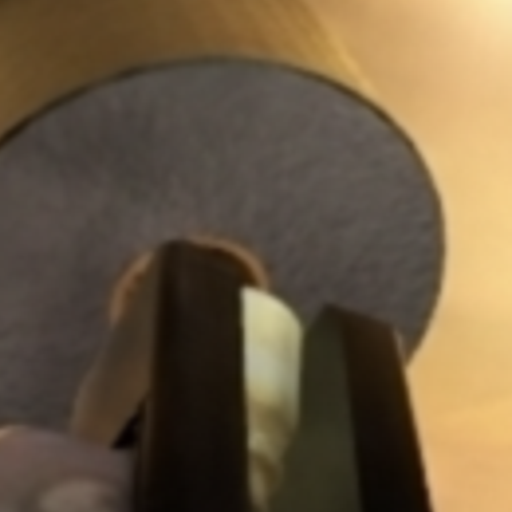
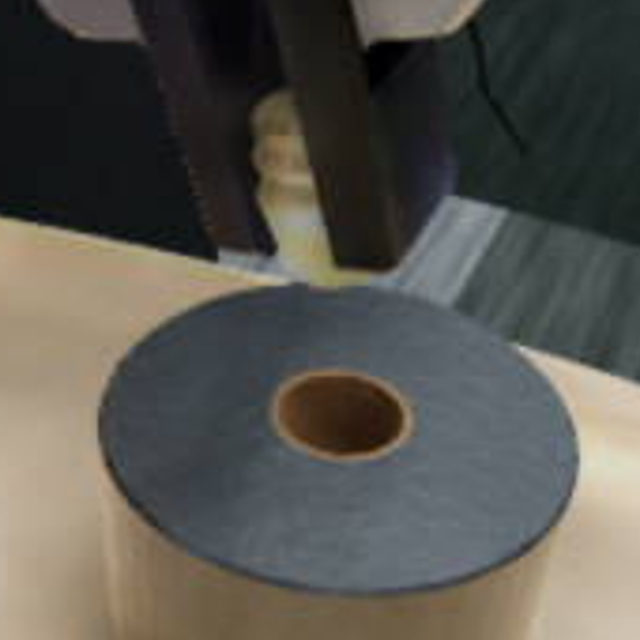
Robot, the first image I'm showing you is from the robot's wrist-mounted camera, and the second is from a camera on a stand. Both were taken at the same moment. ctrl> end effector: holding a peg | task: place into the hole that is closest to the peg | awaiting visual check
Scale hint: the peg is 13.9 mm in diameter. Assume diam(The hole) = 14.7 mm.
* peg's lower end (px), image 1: [229, 331]
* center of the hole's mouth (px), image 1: [190, 305]
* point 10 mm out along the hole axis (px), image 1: [215, 364]
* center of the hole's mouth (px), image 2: [341, 413]
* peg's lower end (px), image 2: [343, 249]
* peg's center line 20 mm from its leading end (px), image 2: [291, 115]
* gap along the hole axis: 16.9 mm
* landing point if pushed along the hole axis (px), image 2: [334, 365]
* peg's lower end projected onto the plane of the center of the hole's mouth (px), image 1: [185, 232]
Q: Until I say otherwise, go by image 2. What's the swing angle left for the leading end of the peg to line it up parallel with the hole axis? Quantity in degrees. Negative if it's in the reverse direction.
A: 17.8
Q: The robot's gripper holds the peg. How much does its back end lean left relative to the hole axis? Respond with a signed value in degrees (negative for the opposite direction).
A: 17.8
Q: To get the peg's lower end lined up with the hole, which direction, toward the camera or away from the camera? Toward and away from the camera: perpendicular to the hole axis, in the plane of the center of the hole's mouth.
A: toward
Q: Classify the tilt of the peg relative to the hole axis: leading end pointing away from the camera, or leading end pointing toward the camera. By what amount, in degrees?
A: away, 13.1°
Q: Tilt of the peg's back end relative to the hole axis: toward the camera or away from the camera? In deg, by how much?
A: toward, 13.1°
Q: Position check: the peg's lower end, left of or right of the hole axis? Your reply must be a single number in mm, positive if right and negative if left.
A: -1.4
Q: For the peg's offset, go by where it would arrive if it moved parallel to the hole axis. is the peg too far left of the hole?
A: yes
